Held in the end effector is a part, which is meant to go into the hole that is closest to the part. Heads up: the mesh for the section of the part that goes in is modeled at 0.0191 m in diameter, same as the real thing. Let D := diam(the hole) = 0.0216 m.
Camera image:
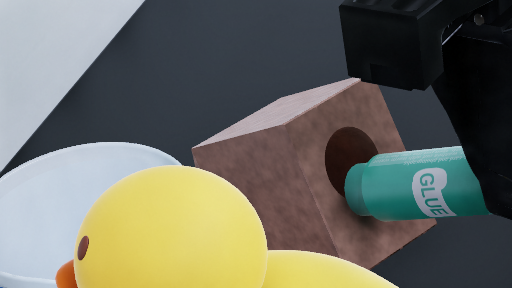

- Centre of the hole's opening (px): (353, 163)
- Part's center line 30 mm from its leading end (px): (444, 182)
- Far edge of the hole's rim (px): (379, 158)
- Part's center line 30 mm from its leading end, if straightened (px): (435, 173)
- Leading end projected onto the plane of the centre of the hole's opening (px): (357, 190)
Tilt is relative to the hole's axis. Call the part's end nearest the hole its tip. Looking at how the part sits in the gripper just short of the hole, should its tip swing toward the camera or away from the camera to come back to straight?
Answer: Its tip should swing 5° away from the camera.
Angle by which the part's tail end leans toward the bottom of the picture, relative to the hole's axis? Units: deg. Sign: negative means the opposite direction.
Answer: 6
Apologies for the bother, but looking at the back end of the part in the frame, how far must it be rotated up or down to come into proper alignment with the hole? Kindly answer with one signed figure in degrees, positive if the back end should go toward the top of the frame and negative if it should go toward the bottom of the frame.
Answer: +6°
